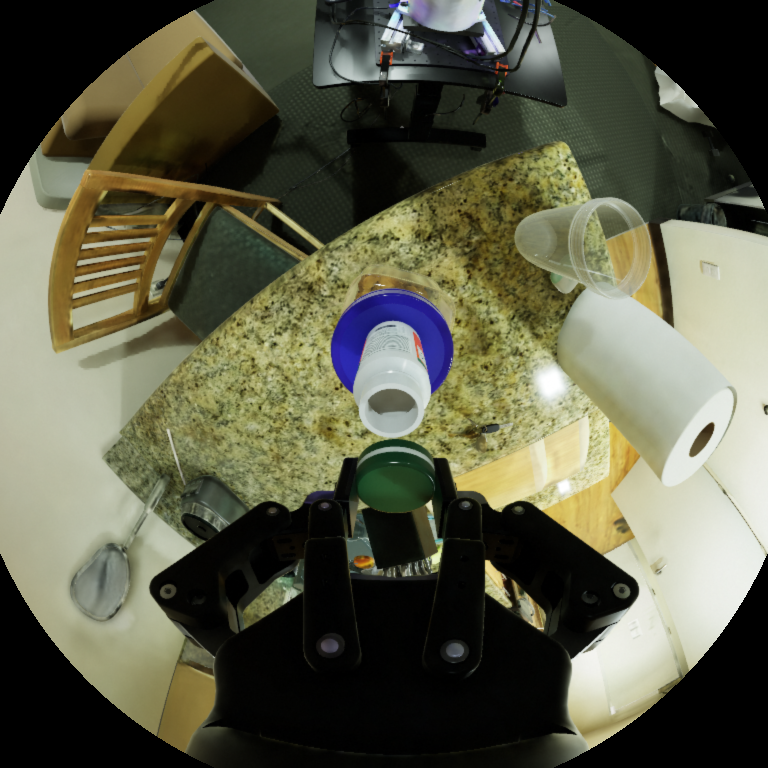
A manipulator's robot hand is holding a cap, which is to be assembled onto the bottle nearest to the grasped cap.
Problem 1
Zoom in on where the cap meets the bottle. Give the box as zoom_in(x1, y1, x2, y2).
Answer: zoom_in(280, 320, 480, 520)
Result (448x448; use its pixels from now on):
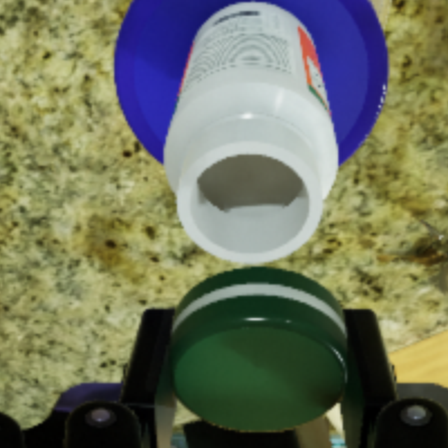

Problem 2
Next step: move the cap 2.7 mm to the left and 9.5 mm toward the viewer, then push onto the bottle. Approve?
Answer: Yes. It's already straight, so go ahead.

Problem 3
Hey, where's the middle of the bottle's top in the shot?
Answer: (249, 206)

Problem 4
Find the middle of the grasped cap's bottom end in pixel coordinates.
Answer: (259, 331)

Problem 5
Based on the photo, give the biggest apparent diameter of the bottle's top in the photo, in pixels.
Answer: 147 px

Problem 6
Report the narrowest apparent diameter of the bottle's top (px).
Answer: 120 px

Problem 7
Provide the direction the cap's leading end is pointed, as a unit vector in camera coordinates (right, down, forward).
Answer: [0.05, -0.50, 0.87]

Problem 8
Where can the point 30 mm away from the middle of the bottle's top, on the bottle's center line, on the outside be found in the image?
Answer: (247, 282)

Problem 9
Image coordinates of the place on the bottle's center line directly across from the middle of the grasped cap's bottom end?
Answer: (247, 299)

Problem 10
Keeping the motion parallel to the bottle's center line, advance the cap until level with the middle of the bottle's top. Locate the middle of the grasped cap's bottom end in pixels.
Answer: (259, 236)
